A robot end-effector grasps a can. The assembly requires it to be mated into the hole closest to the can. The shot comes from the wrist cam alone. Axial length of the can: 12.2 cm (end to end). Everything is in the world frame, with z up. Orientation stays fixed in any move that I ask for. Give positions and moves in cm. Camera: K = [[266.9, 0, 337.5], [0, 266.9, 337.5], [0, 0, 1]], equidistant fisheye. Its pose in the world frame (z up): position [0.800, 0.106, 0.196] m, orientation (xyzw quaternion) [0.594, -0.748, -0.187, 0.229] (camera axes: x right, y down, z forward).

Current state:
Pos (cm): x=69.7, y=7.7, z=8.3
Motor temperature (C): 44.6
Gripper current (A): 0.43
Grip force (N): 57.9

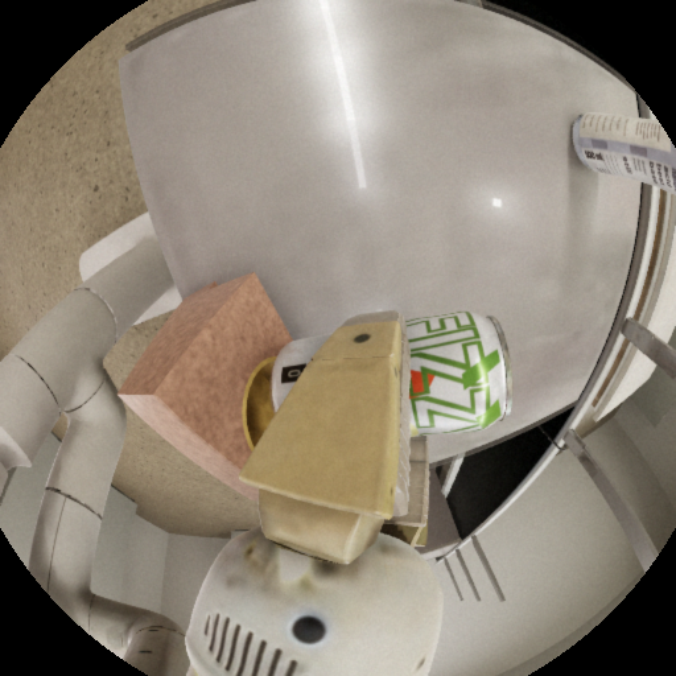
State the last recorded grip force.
57.9 N
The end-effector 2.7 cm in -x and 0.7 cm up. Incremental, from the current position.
x=-2.7, y=0.0, z=0.7
